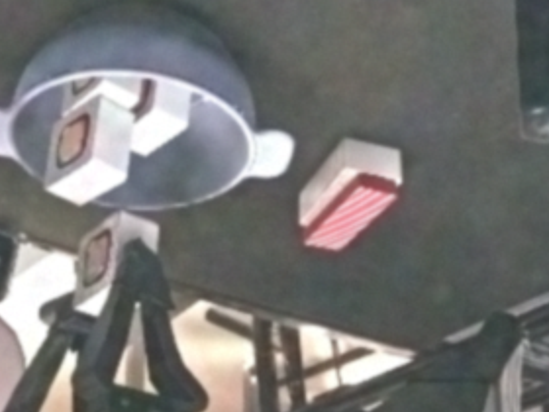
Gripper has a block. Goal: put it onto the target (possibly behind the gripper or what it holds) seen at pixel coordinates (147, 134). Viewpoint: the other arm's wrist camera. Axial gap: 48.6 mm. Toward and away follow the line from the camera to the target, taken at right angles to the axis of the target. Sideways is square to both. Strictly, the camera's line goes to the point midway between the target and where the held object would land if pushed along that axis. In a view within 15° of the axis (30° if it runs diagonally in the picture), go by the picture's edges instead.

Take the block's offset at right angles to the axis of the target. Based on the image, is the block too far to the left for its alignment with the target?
Yes
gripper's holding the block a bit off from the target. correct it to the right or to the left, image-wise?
to the right
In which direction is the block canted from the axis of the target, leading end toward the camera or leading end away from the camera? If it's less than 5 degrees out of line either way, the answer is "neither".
neither
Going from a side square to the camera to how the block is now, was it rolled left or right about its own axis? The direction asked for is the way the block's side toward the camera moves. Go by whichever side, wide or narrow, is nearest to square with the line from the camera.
Right
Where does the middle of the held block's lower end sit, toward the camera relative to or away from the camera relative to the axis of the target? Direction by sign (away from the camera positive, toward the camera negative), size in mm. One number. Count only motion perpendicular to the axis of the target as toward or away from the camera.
6
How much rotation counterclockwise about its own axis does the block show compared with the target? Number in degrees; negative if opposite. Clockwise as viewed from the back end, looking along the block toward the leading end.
1
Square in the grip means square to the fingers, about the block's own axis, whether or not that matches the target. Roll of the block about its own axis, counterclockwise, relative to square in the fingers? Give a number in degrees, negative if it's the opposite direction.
1
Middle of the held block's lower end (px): (119, 229)
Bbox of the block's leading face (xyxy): [81, 206, 159, 249]
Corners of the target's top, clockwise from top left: (109, 141), (151, 110), (187, 127), (144, 157)
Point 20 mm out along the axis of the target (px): (144, 170)
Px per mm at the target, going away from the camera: 1.1
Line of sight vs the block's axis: 63 degrees
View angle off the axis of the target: 57 degrees
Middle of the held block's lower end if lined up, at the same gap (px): (139, 224)
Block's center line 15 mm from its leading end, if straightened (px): (116, 258)
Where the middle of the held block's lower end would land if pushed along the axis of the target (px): (128, 139)
